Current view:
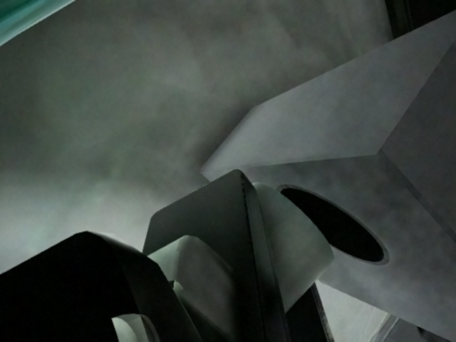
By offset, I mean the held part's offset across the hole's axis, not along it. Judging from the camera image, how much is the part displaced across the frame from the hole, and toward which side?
7 mm toward the left
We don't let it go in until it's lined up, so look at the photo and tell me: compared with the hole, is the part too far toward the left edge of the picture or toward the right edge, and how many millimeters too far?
Toward the left edge, 7 mm
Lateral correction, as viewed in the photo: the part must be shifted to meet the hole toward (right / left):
Right
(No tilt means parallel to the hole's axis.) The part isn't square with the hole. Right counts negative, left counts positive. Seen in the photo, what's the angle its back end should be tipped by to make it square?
-8°
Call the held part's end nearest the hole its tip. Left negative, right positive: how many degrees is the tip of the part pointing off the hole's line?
8°
